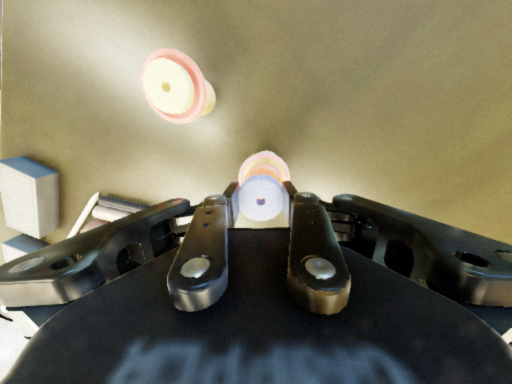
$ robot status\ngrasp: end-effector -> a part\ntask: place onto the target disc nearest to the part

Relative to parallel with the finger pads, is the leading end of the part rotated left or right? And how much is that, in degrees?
0°
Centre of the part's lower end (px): [260, 195]
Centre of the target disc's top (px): [262, 187]
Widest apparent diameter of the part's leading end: 45 px
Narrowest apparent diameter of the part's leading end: 40 px
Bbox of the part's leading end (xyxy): [238, 174, 283, 214]
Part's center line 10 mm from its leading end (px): [260, 200]
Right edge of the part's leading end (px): [283, 197]
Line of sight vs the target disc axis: 23°
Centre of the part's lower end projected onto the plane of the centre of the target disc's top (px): [261, 187]
